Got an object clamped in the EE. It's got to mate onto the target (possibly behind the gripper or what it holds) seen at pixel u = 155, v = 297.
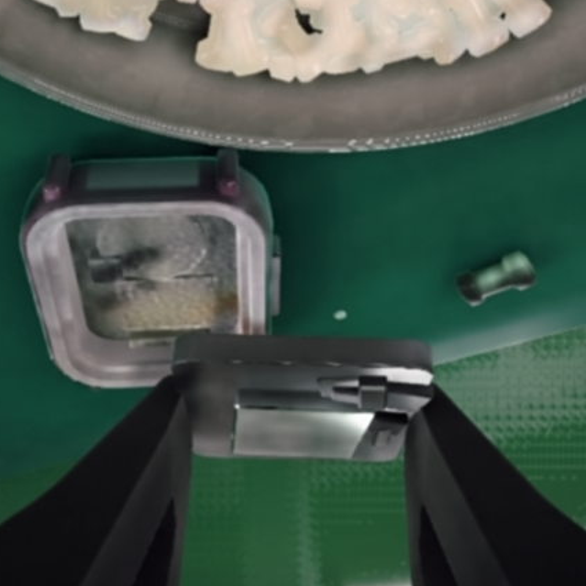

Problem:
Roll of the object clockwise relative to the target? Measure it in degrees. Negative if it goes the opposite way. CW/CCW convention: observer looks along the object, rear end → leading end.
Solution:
-1
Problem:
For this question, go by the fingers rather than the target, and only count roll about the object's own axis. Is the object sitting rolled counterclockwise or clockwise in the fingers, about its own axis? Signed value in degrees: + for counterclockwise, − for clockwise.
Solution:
-1
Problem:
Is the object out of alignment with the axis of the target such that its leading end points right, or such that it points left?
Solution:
right
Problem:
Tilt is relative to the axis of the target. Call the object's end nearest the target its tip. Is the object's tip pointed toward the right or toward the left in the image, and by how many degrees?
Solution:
Toward the right, 5°
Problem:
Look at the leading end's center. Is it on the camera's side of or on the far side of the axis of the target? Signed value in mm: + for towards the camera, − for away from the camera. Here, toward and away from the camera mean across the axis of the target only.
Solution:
9.6
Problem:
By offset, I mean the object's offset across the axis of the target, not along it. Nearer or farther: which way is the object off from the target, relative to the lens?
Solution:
Nearer
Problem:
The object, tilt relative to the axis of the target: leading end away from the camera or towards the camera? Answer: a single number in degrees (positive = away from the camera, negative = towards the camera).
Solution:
-14
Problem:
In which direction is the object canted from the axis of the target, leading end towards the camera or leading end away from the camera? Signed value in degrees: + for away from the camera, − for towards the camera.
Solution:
-14
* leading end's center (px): (299, 392)
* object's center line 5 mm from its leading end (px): (298, 432)
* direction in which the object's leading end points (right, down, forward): [0.02, -0.81, 0.58]
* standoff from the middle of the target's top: 23.3 mm
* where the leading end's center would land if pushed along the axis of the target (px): (286, 252)
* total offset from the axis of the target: 21.9 mm
